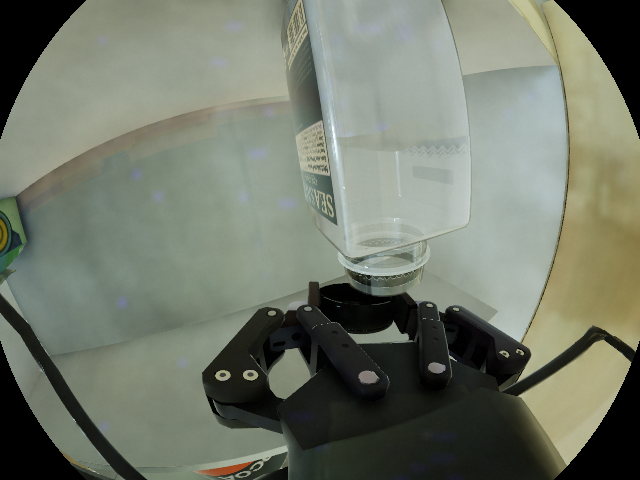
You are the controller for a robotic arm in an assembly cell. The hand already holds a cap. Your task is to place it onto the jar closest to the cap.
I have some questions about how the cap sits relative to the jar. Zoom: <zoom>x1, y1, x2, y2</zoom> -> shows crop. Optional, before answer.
<zoom>210, 150, 450, 390</zoom>
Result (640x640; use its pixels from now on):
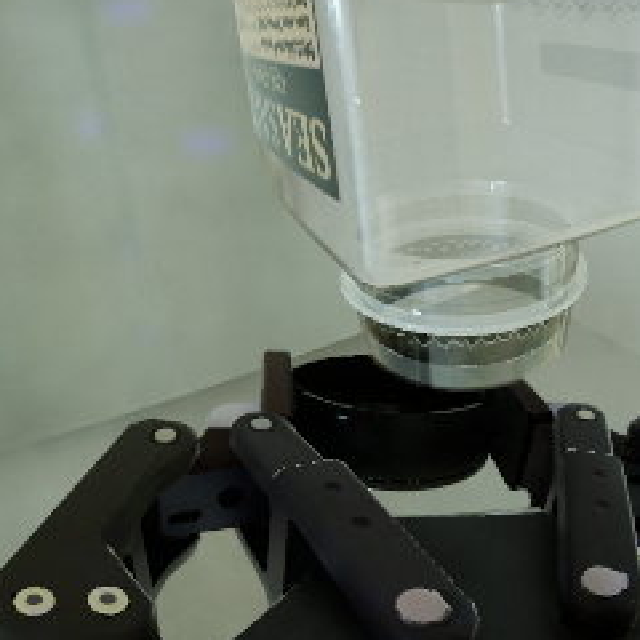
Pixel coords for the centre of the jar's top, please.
x=465, y=329
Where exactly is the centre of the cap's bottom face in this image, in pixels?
x=392, y=379
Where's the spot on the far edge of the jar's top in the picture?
x=457, y=281
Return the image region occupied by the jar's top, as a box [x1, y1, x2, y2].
[363, 282, 567, 391]
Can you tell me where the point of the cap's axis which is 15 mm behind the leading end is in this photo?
x=387, y=433
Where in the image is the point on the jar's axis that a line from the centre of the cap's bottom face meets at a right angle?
x=465, y=389
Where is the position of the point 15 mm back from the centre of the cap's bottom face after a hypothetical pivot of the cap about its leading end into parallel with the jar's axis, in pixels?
x=395, y=423
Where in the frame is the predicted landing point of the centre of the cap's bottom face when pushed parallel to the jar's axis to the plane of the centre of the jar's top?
x=387, y=321
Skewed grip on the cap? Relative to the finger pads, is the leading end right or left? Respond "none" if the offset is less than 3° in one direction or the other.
none
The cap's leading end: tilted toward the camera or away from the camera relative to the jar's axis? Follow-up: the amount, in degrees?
Away, 20°
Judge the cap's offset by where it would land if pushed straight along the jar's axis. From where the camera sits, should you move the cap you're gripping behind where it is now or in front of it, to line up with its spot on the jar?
In front
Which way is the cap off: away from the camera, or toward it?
away
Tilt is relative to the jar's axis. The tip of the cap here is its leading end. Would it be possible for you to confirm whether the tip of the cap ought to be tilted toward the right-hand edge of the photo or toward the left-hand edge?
It ought to be tilted toward the left-hand edge.
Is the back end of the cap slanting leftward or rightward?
It slants leftward.
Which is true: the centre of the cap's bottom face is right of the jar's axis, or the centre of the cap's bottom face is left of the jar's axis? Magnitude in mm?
Left, 18.6 mm
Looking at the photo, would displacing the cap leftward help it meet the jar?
No
